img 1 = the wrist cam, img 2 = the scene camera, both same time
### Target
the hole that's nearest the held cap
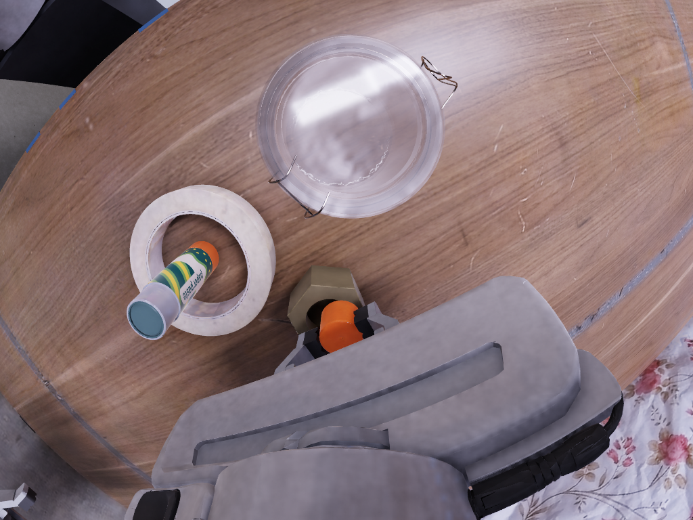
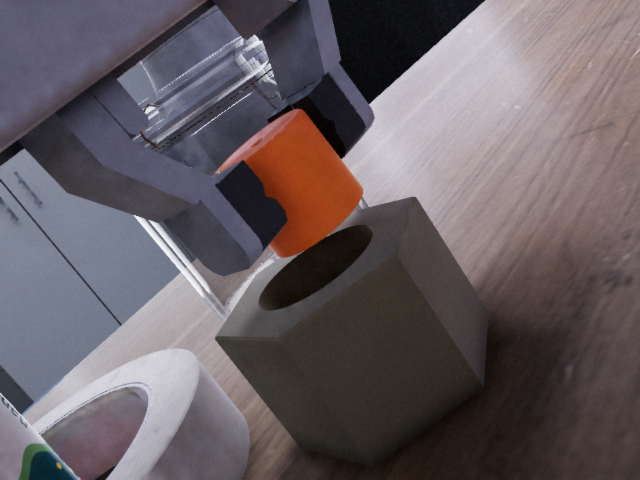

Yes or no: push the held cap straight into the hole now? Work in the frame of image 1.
No. Swing the held cap's back end 4° right, pivoting on its leading end. Move the held cap 8.3 mm left and 4.6 mm farther from the camera. Then push it straight in.
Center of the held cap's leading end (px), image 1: [341, 317]
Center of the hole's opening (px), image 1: [329, 319]
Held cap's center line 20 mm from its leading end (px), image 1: [341, 335]
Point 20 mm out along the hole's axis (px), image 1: [330, 335]
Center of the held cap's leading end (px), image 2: [319, 220]
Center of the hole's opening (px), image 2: [314, 265]
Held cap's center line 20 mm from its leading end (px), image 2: [267, 156]
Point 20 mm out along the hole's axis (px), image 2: [266, 197]
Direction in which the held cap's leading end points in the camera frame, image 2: [0.60, 0.74, 0.30]
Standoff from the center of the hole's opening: 6.8 mm
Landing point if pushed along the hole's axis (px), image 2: [334, 242]
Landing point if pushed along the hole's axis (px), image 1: [340, 312]

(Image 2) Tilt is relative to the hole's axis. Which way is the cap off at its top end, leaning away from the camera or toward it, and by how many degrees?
Toward the camera, 2°

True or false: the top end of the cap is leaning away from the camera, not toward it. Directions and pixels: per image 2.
False
